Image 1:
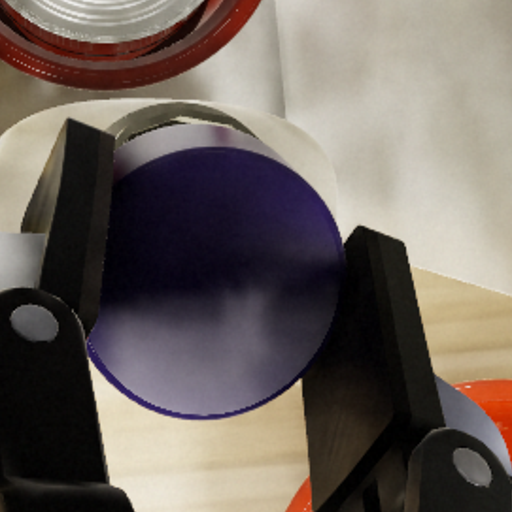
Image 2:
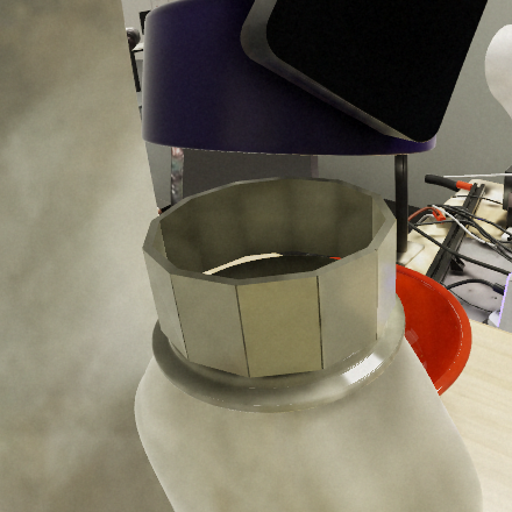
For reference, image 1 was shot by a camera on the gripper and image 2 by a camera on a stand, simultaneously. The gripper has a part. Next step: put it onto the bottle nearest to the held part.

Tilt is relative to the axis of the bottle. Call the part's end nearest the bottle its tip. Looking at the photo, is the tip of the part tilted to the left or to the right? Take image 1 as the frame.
To the left.

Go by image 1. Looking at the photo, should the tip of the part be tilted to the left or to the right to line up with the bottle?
To the right.

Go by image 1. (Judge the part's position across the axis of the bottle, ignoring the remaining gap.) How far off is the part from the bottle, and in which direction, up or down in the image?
5.3 mm down

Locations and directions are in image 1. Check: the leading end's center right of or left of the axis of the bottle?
Left

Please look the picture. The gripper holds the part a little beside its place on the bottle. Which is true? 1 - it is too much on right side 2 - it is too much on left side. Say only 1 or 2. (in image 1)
2

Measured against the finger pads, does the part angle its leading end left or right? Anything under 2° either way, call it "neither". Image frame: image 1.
neither

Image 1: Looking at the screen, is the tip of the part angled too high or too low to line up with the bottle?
Too high

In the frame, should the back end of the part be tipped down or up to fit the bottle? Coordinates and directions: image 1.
up
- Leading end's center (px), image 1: (191, 253)
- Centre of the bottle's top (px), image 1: (188, 216)
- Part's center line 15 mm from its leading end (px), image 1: (208, 282)
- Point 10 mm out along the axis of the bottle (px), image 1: (196, 219)
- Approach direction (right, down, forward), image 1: [-0.10, 0.01, 0.99]
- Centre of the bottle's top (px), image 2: (267, 219)
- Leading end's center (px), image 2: (291, 139)
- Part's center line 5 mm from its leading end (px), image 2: (291, 103)
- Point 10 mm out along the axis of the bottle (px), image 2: (260, 152)
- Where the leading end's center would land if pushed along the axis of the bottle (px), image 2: (297, 207)
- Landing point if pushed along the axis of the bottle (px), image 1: (183, 247)

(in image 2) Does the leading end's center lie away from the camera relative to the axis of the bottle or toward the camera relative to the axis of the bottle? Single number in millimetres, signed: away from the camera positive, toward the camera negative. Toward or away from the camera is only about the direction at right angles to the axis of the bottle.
3.0

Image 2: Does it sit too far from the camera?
Yes.

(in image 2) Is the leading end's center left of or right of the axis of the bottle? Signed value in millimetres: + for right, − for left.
4.5

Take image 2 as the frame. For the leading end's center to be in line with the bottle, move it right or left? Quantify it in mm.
Left, 4.5 mm
